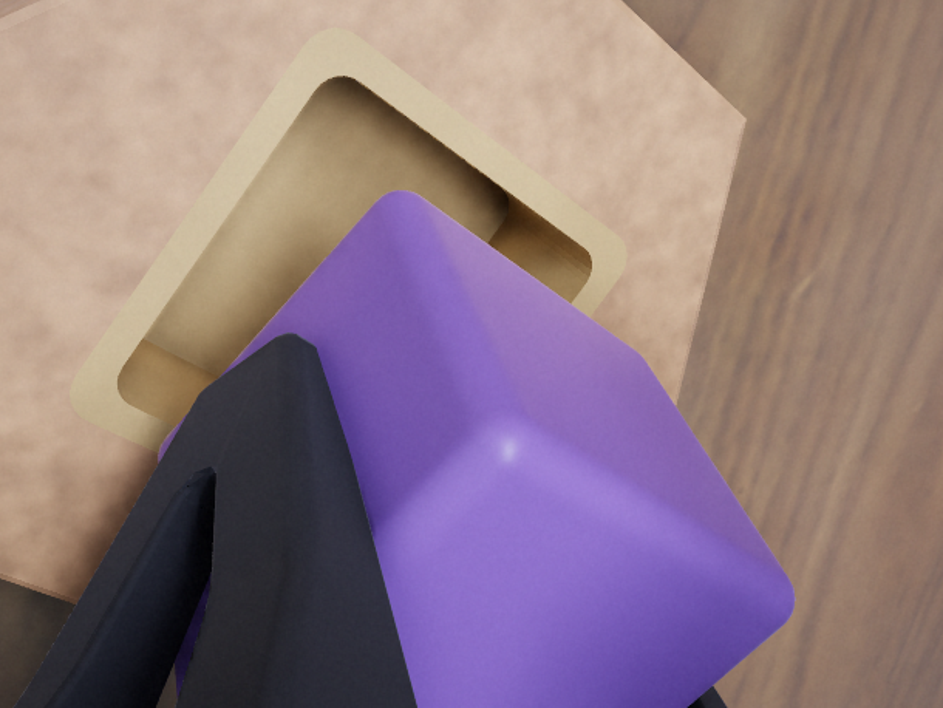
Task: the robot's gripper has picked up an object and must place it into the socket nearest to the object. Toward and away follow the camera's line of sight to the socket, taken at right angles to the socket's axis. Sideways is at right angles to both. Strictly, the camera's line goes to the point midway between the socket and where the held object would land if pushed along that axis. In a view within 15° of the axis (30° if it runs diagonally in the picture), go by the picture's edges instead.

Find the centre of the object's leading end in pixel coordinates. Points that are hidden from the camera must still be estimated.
(407, 397)
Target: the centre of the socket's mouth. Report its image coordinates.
(371, 322)
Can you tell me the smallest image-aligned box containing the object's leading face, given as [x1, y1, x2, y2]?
[150, 172, 642, 570]
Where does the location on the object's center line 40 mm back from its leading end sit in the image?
(508, 672)
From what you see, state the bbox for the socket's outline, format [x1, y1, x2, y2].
[104, 62, 602, 532]
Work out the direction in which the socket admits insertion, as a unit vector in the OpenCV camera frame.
[-0.40, -0.40, 0.82]
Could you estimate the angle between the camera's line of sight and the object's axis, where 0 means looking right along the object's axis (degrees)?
40°
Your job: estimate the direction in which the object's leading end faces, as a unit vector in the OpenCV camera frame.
[-0.27, -0.56, 0.78]
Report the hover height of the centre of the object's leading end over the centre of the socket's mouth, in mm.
8.1 mm
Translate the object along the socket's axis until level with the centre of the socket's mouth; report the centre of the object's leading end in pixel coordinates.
(384, 367)
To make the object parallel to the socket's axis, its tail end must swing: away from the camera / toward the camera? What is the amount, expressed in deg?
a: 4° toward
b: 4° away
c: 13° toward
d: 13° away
a
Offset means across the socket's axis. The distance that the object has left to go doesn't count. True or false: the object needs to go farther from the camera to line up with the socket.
False
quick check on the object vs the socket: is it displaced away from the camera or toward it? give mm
away from the camera, 6.0 mm
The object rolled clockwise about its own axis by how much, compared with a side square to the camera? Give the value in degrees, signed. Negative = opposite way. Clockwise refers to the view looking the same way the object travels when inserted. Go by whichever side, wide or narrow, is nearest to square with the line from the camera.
-33
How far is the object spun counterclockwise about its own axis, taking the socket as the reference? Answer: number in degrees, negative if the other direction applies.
-1
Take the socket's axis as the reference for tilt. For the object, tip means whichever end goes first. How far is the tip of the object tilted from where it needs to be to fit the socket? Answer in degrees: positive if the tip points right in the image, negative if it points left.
+11°
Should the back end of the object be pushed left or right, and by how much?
Right, 11°
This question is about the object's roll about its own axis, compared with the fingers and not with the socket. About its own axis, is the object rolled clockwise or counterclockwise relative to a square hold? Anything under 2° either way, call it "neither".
neither
